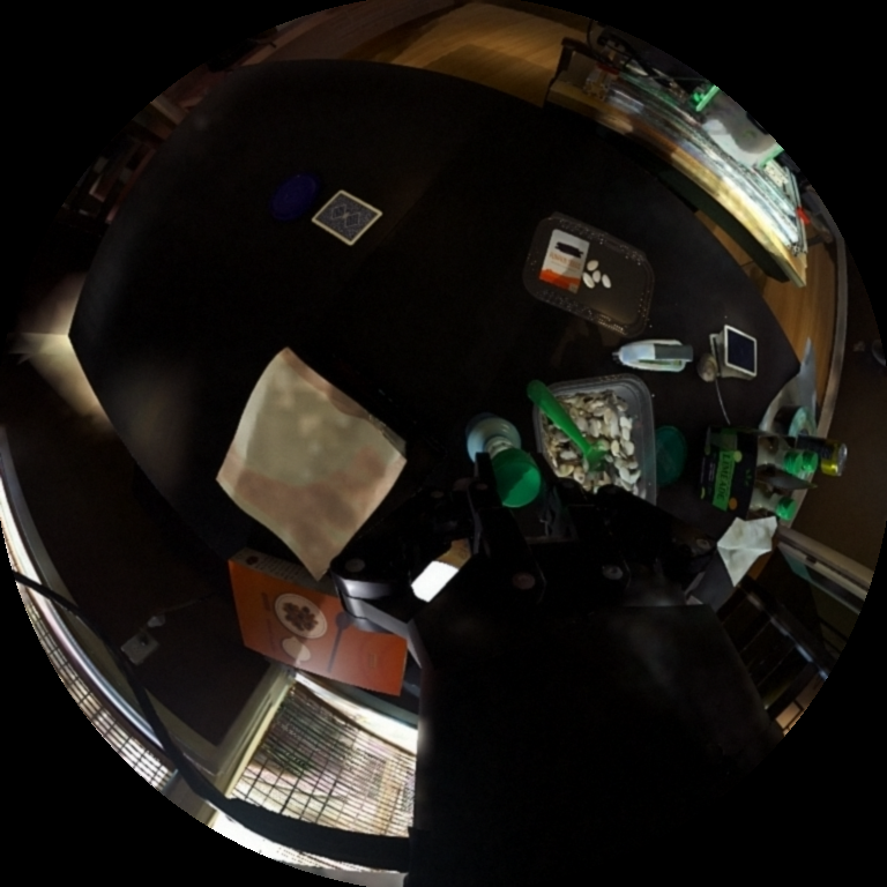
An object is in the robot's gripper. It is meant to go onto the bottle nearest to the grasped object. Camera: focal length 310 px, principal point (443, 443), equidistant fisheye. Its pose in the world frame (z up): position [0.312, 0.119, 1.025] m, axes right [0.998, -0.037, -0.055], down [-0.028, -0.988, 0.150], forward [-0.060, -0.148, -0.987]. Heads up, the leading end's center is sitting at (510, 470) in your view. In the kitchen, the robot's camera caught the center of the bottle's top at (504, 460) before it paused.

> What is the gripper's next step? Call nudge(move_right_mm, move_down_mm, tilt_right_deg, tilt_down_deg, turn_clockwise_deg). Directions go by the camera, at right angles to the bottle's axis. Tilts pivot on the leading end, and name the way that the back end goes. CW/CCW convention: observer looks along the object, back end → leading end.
nudge(3.1, 3.7, -1, -9, 0)

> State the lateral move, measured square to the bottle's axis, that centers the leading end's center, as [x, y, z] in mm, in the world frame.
[2.9, -3.8, 0.0]

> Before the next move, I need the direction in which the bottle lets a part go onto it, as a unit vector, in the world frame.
[0.00, 0.00, -1.00]

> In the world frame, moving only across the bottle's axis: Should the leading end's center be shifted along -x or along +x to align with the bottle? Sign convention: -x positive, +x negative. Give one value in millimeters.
-2.9
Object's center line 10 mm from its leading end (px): (514, 477)
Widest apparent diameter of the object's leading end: 47 px
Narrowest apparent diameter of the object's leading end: 43 px
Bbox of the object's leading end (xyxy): [487, 447, 533, 491]
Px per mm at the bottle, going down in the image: 1.5
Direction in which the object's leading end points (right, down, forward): [0.03, -0.30, 0.95]

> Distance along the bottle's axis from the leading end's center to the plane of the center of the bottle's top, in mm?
Hard to tell when looking along the axis: roughly 34 to 56 mm. A look from the side would settle it.
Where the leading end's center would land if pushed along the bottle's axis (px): (500, 454)
